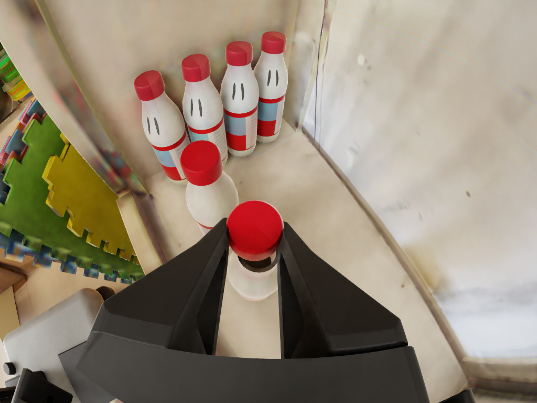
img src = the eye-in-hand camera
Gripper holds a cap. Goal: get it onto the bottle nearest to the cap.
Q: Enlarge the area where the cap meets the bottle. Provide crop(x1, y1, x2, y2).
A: crop(210, 210, 340, 340)
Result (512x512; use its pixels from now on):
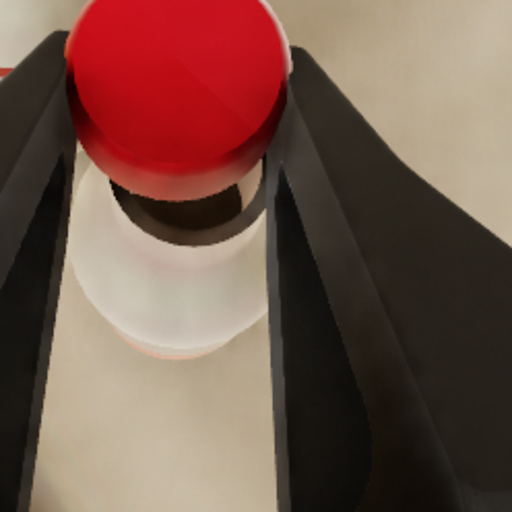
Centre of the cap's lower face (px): (175, 97)
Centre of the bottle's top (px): (193, 162)
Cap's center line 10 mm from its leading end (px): (177, 72)
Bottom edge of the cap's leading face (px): (173, 202)
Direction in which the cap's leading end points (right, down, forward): [-0.08, 0.40, 0.91]
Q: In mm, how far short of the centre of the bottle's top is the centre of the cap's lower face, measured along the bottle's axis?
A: Hard to tell from nearly end-on: roughly 3 to 16 mm. A look from the side would settle it.
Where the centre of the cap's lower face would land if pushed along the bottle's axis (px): (174, 112)
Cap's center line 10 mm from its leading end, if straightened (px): (176, 71)
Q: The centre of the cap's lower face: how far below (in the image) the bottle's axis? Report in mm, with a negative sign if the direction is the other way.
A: -6.4
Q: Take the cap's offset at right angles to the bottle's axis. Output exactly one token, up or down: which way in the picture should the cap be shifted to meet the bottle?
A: down
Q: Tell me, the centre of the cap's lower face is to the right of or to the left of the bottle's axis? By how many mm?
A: Left, 2.4 mm
